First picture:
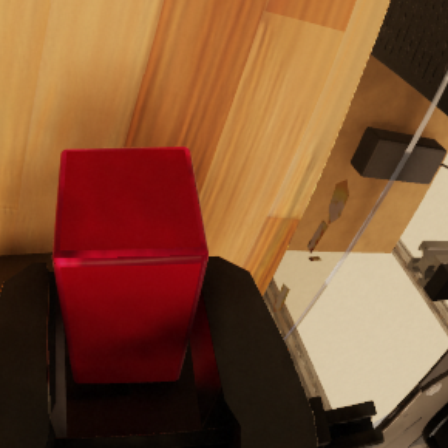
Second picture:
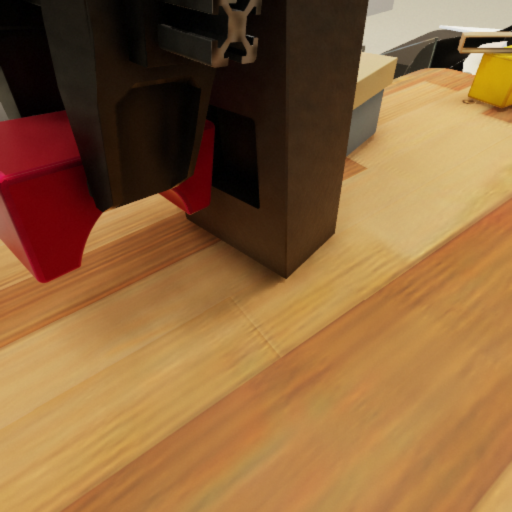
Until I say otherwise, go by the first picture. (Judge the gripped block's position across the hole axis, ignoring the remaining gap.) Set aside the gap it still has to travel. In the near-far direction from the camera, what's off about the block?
It's too far from the camera.
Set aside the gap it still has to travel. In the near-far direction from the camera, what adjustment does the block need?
Move it nearer the camera.
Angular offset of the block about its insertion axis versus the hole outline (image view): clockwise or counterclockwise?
clockwise
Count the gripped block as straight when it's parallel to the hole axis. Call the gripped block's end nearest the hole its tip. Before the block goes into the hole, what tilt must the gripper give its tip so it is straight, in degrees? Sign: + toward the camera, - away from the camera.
+10°
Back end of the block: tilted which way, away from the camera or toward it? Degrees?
Toward the camera, 10°
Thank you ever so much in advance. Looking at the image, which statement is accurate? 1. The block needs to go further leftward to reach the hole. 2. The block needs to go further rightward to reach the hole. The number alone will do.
1
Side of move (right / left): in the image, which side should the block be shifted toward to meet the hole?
Left
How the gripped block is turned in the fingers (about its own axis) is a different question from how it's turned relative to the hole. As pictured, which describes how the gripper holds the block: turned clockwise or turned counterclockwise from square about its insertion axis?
It's held turned clockwise from square.
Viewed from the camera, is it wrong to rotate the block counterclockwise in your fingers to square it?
No
